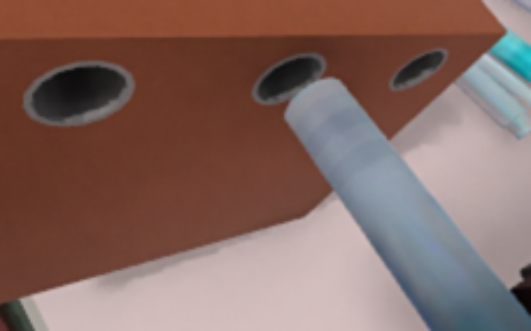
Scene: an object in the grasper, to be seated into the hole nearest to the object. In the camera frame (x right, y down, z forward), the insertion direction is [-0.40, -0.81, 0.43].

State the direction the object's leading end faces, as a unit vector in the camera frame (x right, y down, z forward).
[-0.48, -0.72, 0.50]
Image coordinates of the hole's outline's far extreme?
[297, 93]
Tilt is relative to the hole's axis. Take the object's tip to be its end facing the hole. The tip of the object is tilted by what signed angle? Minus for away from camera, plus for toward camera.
-4.0°
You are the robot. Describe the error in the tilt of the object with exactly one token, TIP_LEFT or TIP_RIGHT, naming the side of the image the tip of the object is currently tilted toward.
TIP_LEFT
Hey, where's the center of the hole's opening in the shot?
[289, 80]
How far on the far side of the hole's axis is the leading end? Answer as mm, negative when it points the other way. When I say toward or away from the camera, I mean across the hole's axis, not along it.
-1.7
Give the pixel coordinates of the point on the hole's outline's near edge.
[280, 64]
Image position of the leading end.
[313, 102]
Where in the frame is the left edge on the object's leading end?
[285, 121]
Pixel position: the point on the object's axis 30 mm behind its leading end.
[438, 269]
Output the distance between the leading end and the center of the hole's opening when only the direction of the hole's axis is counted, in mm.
6.4 mm
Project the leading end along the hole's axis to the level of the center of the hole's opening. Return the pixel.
[296, 70]
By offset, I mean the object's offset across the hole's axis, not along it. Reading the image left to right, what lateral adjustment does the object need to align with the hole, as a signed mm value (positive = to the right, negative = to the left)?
-1.7 mm
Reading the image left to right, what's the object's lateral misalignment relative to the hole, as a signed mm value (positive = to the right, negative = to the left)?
+1.7 mm
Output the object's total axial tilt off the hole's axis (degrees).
7.9 degrees
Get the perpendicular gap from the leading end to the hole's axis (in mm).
2.4 mm
